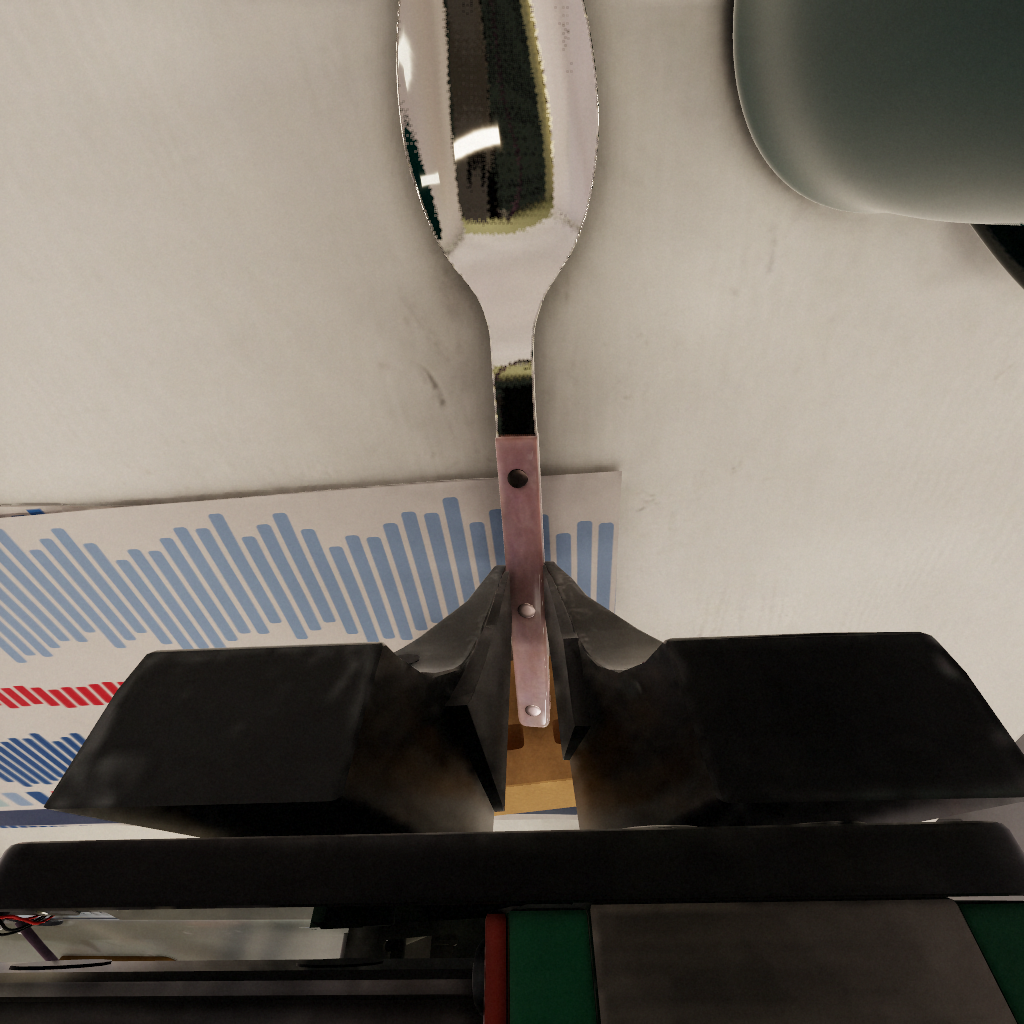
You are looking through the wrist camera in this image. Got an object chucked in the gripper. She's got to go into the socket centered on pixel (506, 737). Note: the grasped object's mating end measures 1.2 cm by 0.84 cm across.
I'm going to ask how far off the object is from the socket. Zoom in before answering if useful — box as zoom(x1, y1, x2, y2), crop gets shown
zoom(450, 630, 630, 810)
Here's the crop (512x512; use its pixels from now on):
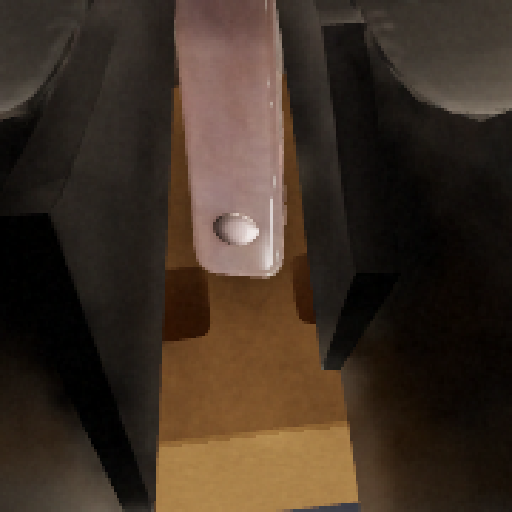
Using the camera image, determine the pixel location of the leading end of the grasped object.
x=242, y=261
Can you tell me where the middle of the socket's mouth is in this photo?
x=160, y=305
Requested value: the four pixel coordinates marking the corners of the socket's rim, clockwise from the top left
x=110, y=276, x=206, y=265, x=212, y=337, x=111, y=348
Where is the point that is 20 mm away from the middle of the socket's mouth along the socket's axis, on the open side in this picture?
x=145, y=224
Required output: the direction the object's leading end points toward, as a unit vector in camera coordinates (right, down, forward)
[0.07, 0.90, 0.43]
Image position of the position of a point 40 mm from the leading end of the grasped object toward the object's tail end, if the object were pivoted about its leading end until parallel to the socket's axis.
x=221, y=72
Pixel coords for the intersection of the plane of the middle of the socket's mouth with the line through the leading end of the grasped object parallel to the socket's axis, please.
x=247, y=304
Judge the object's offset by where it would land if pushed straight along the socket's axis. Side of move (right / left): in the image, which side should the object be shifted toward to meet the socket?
Left
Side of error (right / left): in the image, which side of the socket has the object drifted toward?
Right
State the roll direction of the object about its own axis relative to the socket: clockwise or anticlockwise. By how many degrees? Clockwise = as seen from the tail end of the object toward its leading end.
Clockwise, 11 degrees
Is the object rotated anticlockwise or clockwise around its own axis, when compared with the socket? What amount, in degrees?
Clockwise, 11 degrees
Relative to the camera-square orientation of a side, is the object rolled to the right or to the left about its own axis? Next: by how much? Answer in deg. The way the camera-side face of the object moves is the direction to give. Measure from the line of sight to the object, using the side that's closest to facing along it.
Left, 9 degrees
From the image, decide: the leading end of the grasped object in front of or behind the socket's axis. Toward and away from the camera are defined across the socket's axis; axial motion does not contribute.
In front
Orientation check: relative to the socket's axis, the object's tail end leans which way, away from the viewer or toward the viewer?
Away
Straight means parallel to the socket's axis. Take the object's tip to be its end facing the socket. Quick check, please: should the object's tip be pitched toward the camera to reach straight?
No
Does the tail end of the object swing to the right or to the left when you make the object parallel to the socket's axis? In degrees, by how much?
Left, 3 degrees
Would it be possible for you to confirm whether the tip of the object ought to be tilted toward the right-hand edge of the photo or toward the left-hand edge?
It ought to be tilted toward the right-hand edge.
